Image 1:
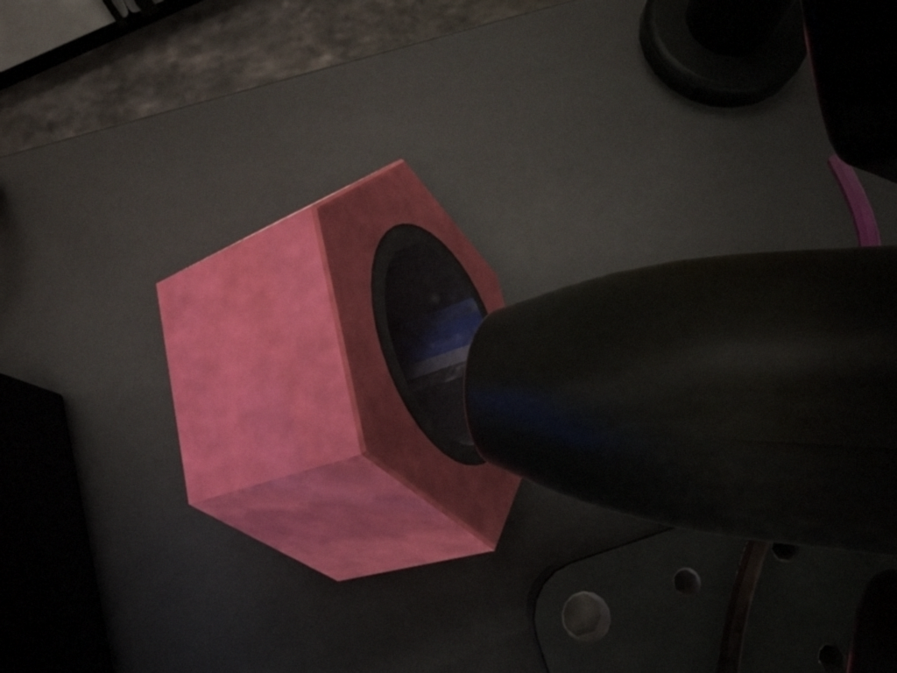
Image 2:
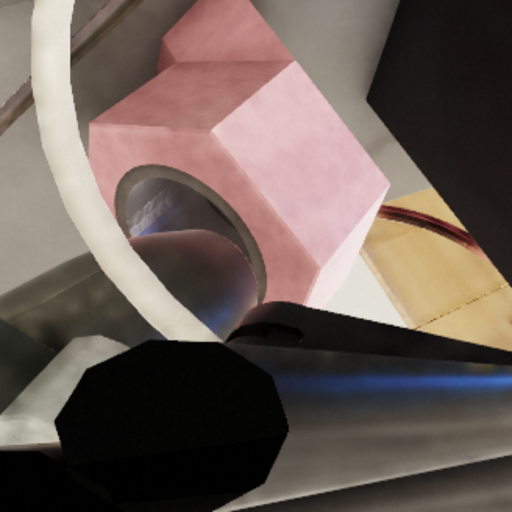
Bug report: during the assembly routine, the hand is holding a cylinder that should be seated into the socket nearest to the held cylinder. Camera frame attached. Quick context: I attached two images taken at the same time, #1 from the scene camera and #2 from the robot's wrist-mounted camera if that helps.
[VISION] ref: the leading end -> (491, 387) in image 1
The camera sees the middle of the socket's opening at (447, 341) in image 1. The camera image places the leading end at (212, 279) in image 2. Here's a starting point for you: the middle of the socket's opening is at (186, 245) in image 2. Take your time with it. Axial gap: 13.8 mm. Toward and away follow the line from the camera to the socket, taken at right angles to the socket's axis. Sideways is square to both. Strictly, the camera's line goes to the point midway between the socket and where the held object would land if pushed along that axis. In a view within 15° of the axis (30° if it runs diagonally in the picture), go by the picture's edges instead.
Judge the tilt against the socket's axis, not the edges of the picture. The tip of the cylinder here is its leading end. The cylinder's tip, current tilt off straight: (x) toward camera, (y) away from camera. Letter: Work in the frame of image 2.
y

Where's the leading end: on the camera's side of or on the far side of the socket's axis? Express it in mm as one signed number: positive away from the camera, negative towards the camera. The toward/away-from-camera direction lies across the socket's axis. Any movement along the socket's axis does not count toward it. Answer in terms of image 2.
-17.8

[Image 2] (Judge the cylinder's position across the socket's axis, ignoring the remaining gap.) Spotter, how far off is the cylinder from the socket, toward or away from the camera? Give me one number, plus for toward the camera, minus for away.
+17.8 mm
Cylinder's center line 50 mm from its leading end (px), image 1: (841, 398)
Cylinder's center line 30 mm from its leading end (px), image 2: (132, 338)
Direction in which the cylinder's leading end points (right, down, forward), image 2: [0.51, -0.30, 0.81]
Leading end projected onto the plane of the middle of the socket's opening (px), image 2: (245, 244)
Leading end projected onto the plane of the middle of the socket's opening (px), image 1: (421, 408)
